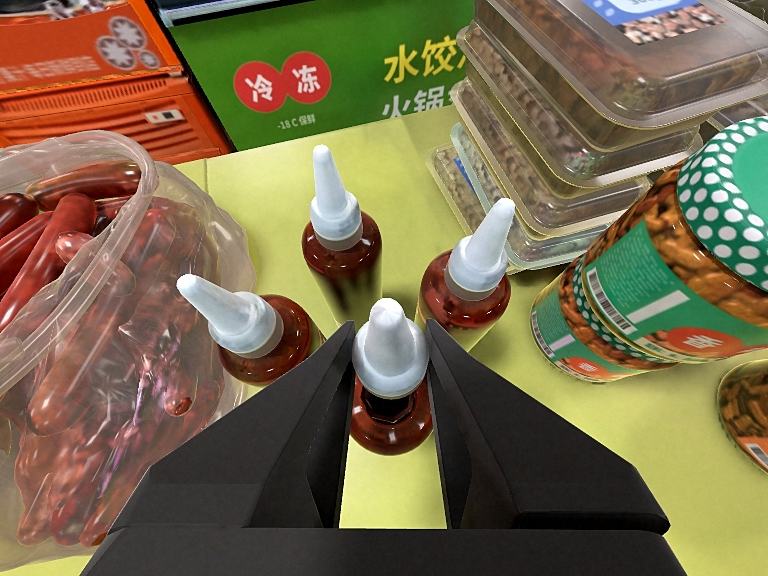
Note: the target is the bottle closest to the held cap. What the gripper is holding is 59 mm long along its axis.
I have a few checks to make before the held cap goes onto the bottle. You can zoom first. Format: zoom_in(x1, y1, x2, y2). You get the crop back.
zoom_in(290, 290, 480, 480)
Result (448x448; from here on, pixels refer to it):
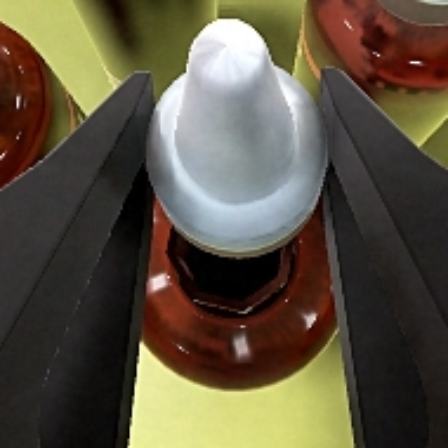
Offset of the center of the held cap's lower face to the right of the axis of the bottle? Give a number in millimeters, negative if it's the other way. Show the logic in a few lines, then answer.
Bottom at (238, 171), bottle at (231, 239)
Gap along the axis ≈ 5.2 mm
Pushed straight on, it lands at (238, 177)
Its miss has a component of 8.1 px to the right
Scale that way ≈ 5.77 px/mm
Offset = 8.1 / 5.77 = 1.4 mm
=> 1.4
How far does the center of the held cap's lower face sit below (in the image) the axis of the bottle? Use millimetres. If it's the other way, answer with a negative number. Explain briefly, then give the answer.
Bottom at (238, 171), bottle at (231, 239)
Gap along the axis ≈ 5.2 mm
Pushed straight on, it lands at (238, 177)
Its miss has a component of 62.0 px toward the top of the picture
Scale that way ≈ 5.95 px/mm
Offset = 62.0 / 5.95 = 10.4 mm
=> -10.4
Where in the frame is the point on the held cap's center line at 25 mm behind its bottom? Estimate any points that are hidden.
(236, 135)
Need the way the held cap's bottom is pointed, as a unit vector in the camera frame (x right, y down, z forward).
[0.03, 0.42, 0.91]
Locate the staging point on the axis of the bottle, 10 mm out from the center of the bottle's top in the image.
(229, 232)
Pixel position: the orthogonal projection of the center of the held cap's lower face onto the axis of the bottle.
(230, 236)
